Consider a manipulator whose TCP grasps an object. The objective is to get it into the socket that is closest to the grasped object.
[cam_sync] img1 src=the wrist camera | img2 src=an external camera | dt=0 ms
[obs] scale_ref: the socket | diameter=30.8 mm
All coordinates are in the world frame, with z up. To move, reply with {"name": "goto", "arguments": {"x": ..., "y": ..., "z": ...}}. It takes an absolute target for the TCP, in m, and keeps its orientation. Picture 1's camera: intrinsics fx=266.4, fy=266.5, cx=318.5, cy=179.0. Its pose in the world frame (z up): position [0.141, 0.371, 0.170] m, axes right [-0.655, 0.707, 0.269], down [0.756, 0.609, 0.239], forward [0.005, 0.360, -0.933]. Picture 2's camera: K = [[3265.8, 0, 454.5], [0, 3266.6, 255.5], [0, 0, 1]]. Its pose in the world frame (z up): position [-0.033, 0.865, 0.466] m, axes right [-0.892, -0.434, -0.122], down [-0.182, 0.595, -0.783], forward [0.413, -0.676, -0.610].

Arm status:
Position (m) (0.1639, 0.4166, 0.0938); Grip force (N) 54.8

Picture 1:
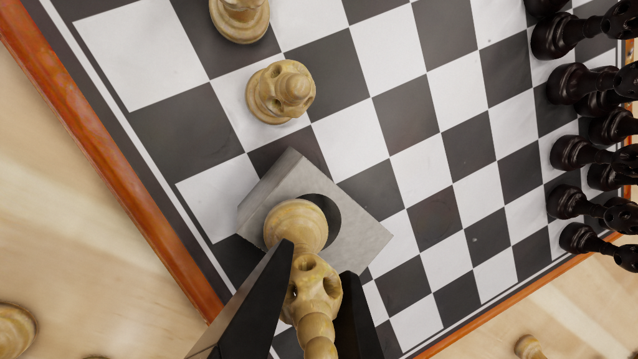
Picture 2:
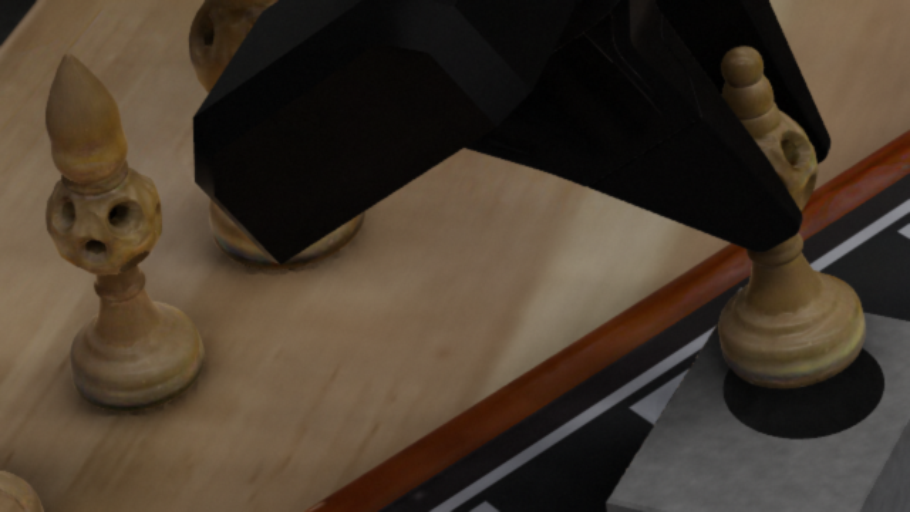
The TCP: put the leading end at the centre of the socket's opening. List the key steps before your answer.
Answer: Now at (0.1639, 0.4166, 0.0938)
Move by (-0.0041, 0.0069, -0.0026)
x: 0.1639 - 0.0041 = 0.1598
y: 0.4166 + 0.0069 = 0.4235
z: 0.0938 - 0.0026 = 0.0912
Answer: {"name": "goto", "arguments": {"x": 0.1598, "y": 0.4235, "z": 0.0912}}
